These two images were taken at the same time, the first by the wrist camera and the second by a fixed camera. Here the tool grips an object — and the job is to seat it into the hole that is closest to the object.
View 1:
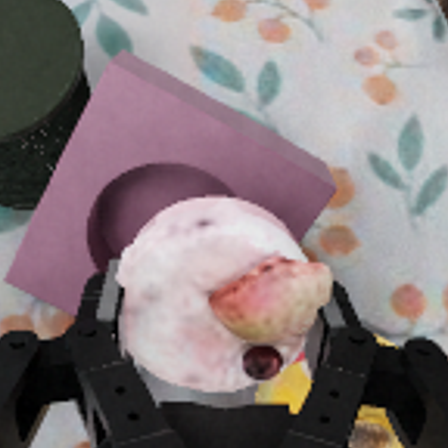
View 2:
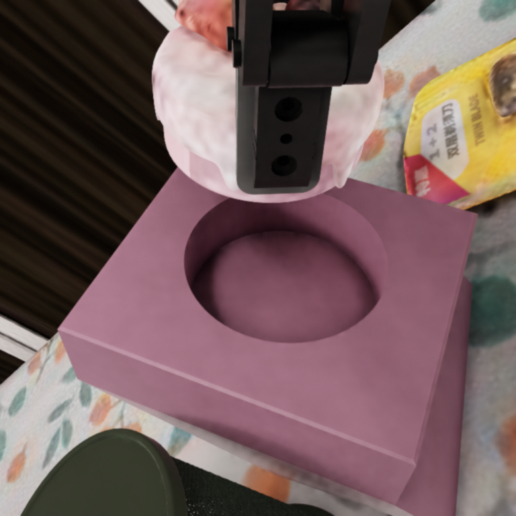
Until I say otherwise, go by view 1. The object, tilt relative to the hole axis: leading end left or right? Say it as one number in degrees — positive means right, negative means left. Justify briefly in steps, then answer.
Leading end at [215, 273]
30 mm back along its center line: [214, 325]
If it were straight, that would be at [213, 321]
The difference has a component of 1.5 px right
At about 3.22 px/mm, that's 1.5 / 3.22 = 0.5 mm
Its rear end leans asin(0.5 / 30) = 1° that way, so its leading end points left
Final answer: -1
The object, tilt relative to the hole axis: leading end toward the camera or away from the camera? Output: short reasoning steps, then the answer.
Leading end at [215, 273]
30 mm back along its center line: [214, 325]
If it were straight, that would be at [213, 321]
The difference has a component of 3.1 px away from the camera
At about 2.6 px/mm, that's 3.1 / 2.6 = 1.2 mm
Its rear end leans asin(1.2 / 30) = 2° that way, so its leading end points toward the camera
Final answer: toward
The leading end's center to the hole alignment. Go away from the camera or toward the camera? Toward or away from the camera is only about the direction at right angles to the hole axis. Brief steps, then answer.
View 1: leading end at [215, 273], hole at [168, 240]
View 2: leading end at [263, 138], hole at [285, 256]
Let g be the gap along the axis, d the offset away from view 1's camera, and s the offset to the right in view 1
s ≈ 19.2 mm
In view 1 it looks 8.1 mm out along the axis: 0.47 g + 0.88 d - 0.07 s = 8.1
In view 2 it looks 36.8 mm out along the axis: 0.65 g + 0.08 d + 0.75 s = 36.8
Solving: g = 35.5 mm, d = -8.2 mm
Final answer: away
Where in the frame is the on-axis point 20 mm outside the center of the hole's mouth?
[163, 264]
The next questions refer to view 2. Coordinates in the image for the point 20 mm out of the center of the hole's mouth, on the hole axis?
[289, 215]
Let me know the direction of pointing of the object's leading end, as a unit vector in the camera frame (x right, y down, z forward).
[-0.06, 0.66, 0.75]
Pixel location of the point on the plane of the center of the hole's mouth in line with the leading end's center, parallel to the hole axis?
[261, 216]
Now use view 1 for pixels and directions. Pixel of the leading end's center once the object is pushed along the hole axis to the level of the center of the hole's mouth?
[216, 228]
